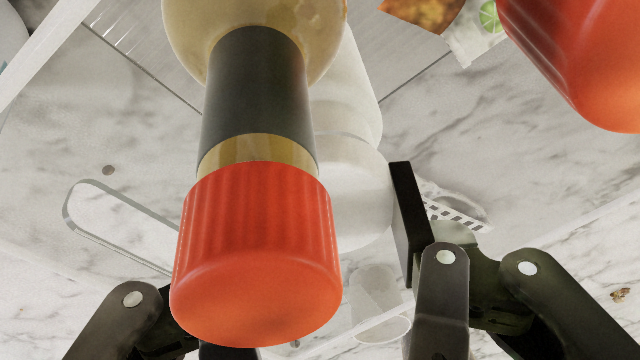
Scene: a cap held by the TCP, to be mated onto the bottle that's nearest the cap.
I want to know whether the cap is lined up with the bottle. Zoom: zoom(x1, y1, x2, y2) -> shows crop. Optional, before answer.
zoom(230, 40, 480, 290)
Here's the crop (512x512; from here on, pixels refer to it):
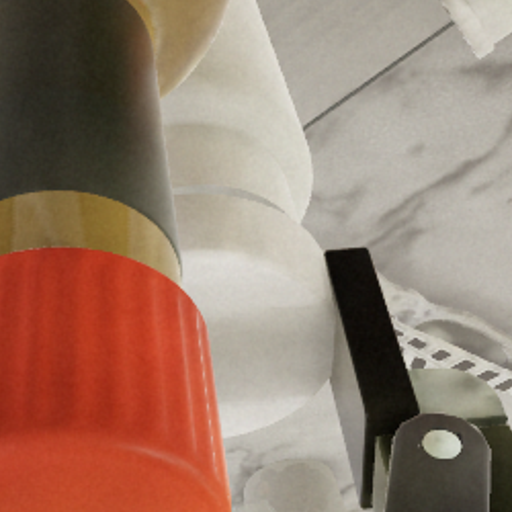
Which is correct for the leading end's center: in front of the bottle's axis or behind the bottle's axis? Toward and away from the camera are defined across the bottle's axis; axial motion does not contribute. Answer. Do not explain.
in front
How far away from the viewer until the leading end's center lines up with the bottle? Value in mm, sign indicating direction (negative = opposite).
1.8
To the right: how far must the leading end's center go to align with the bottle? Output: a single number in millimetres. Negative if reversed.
0.9
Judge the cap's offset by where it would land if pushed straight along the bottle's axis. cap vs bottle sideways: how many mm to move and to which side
0.9 mm, right
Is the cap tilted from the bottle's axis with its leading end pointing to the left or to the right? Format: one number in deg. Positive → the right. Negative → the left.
4
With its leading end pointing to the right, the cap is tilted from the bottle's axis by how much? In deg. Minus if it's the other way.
4
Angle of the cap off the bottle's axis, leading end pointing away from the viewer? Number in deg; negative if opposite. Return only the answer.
-1
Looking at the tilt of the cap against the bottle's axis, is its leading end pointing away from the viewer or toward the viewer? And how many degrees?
1 degree toward
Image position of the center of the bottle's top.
[194, 277]
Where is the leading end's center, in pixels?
[192, 297]
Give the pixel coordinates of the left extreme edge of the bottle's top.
[79, 296]
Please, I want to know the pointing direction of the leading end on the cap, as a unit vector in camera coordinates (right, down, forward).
[-0.05, -0.71, 0.70]
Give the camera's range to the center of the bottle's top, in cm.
16.4 cm
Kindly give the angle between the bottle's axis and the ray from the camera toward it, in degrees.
44
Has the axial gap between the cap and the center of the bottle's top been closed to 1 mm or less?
no
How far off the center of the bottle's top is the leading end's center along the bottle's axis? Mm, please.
6.6 mm
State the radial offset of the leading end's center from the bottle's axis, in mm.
2.0
